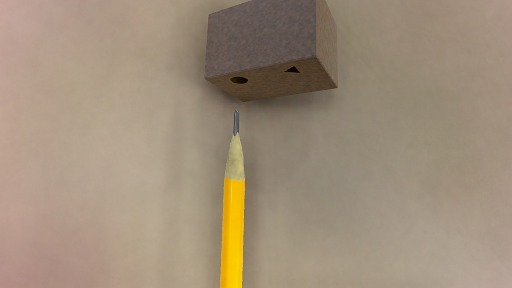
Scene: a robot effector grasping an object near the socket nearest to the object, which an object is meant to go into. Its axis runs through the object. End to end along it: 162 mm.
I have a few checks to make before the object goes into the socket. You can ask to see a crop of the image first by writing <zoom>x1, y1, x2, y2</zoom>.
<zoom>130, 0, 310, 180</zoom>
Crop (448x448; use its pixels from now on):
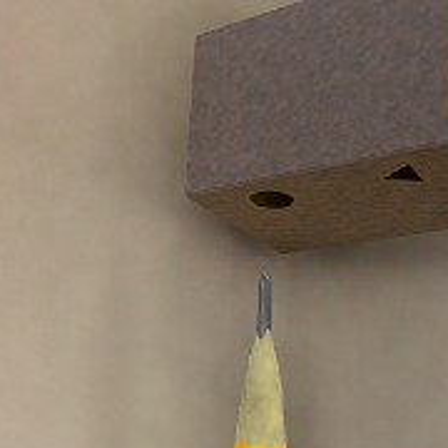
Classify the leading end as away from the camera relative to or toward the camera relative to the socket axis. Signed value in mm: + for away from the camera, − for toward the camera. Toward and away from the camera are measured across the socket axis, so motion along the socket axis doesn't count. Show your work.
Leading end at (266, 273), socket at (271, 199)
Gap along the axis ≈ 15.1 mm
Pushed straight in, it lands at (270, 180)
Its miss has a component of 19.6 px toward the camera
Scale that way ≈ 2.55 px/mm
Offset = 19.6 / 2.55 = 7.7 mm
So: -7.7
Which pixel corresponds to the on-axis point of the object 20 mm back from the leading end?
(261, 405)
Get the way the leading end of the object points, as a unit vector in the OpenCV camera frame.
[0.02, -0.98, 0.18]
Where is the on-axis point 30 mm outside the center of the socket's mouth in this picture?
(263, 379)
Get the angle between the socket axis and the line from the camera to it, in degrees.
67°
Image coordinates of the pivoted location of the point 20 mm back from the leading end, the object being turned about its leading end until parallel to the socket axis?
(260, 405)
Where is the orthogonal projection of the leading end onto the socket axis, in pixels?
(267, 288)
